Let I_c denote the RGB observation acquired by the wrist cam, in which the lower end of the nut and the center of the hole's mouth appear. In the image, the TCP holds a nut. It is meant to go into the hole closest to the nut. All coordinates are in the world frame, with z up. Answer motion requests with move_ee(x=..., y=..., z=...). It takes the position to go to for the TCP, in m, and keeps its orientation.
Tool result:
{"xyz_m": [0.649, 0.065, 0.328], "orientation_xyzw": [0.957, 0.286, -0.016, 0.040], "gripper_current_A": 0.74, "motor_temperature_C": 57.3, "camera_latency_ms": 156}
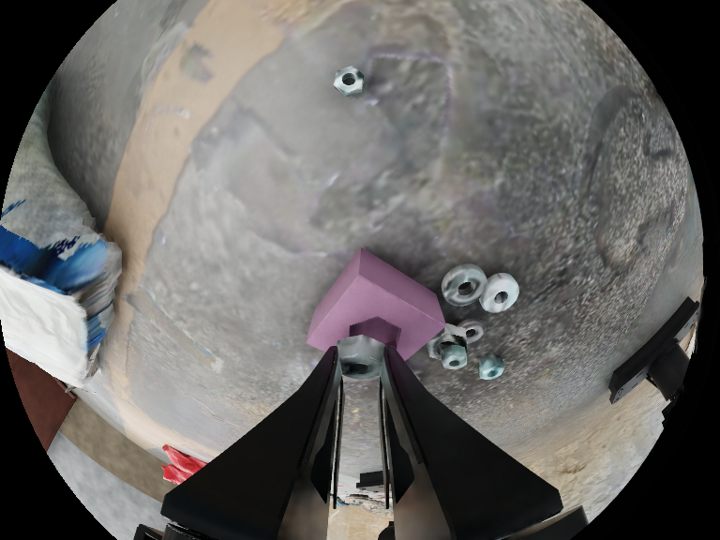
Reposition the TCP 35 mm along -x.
move_ee(x=0.614, y=0.065, z=0.328)
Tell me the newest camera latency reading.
156 ms
